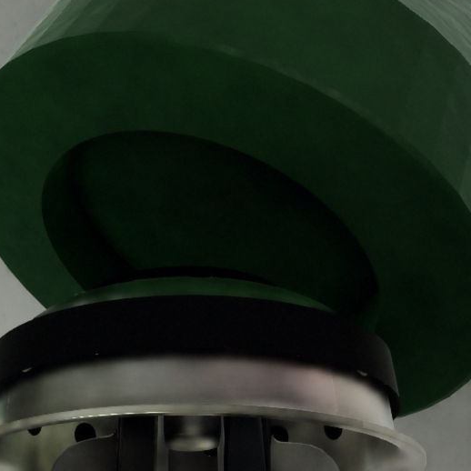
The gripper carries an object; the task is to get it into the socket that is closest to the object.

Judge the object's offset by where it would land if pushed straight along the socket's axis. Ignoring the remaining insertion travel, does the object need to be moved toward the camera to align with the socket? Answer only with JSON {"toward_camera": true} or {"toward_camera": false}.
{"toward_camera": false}
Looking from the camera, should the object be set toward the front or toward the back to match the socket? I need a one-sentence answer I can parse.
It should be set toward the back.
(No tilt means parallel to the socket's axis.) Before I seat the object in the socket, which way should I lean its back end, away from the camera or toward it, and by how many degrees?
Toward the camera, by 7 degrees.
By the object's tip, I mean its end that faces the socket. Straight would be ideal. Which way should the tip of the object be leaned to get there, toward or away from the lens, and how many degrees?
Away from the lens, 7°
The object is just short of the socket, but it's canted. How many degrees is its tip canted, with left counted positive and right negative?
+24°
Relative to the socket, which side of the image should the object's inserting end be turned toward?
Right
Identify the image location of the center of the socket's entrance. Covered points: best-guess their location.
(198, 267)
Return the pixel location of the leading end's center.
(184, 311)
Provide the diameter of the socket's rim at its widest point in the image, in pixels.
361 px
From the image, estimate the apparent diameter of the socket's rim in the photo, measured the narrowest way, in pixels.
209 px
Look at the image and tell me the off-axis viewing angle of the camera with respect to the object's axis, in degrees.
68°
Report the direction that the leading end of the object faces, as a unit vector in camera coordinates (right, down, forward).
[0.02, -0.87, 0.50]
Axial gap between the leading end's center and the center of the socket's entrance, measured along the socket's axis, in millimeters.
15.1 mm
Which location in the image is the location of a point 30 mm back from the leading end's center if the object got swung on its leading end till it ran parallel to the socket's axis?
(123, 440)
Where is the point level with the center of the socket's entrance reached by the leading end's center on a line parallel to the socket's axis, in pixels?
(210, 255)
